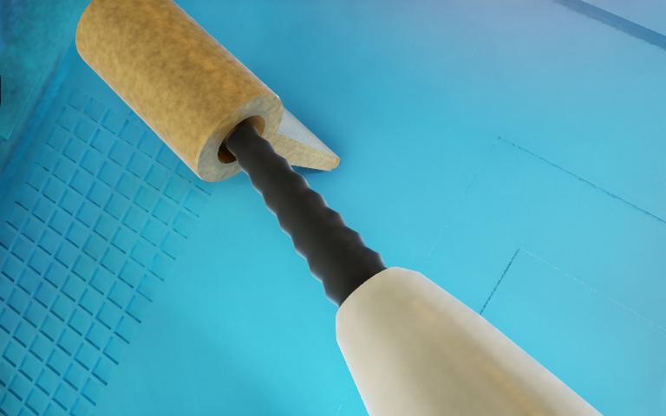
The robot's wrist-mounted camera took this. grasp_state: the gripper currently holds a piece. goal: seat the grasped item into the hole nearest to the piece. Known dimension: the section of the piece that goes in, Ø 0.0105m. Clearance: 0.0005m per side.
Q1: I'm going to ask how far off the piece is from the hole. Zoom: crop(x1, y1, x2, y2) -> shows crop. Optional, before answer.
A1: crop(120, 30, 400, 310)
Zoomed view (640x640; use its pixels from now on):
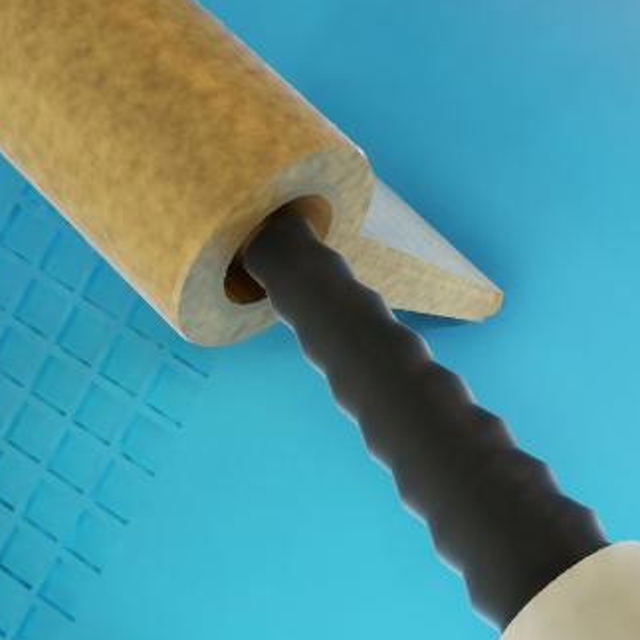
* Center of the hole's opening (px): (279, 250)
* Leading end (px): (277, 246)
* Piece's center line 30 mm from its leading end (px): (500, 520)
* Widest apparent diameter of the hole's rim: 140 px
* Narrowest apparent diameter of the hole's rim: 63 px
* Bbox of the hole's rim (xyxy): [224, 193, 332, 305]
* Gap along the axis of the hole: 1.1 mm
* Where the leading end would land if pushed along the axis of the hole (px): (268, 237)
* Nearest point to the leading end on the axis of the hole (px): (288, 258)

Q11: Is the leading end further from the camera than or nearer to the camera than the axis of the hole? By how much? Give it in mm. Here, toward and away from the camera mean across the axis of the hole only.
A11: Nearer, 2.9 mm

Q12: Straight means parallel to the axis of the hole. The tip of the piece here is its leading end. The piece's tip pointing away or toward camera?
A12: away

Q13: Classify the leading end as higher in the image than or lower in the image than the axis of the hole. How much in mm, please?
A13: Higher, 0.2 mm

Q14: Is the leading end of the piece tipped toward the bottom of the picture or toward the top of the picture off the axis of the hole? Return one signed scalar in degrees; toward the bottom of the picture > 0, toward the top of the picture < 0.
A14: -6
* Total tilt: 9°
